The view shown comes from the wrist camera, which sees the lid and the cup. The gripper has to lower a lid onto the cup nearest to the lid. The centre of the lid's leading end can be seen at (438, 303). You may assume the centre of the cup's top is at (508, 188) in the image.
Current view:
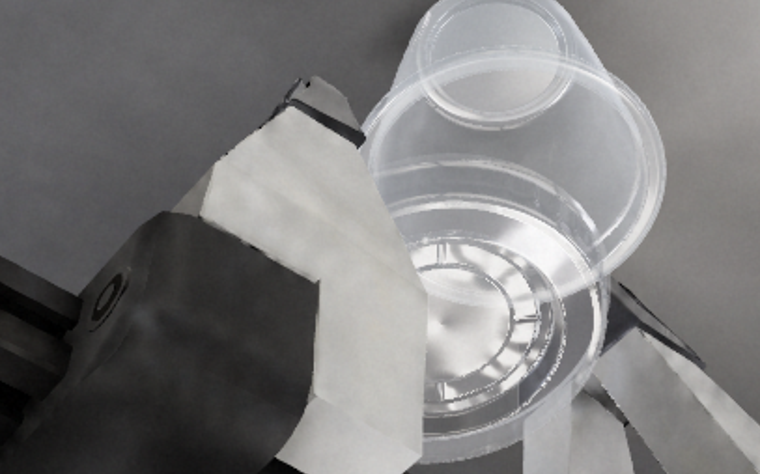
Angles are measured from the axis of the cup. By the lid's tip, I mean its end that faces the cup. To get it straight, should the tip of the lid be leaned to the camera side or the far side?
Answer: Lean it 3.9° to the camera side.
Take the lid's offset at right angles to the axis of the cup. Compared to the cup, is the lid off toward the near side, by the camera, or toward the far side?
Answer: Toward the far side, 11.1 mm.
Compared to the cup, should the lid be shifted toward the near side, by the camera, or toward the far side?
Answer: Toward the near side, 11.1 mm.
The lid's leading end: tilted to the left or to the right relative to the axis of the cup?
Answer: Left
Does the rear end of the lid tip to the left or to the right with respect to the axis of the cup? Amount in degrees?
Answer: 4.8 degrees right
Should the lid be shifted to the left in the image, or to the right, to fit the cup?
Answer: It should be shifted to the right.
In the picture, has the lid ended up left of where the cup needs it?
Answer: Yes
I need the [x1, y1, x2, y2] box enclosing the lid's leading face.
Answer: [258, 152, 610, 439]
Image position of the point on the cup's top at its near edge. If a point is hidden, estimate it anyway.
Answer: (503, 50)
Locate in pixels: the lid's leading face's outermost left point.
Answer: (259, 325)
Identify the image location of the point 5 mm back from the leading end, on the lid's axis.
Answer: (441, 327)
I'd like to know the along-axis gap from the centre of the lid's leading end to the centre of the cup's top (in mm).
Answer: 9.8
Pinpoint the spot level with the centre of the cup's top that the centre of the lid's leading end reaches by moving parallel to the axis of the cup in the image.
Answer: (437, 257)
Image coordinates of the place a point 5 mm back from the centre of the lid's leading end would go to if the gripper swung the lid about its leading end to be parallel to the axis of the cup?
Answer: (438, 329)
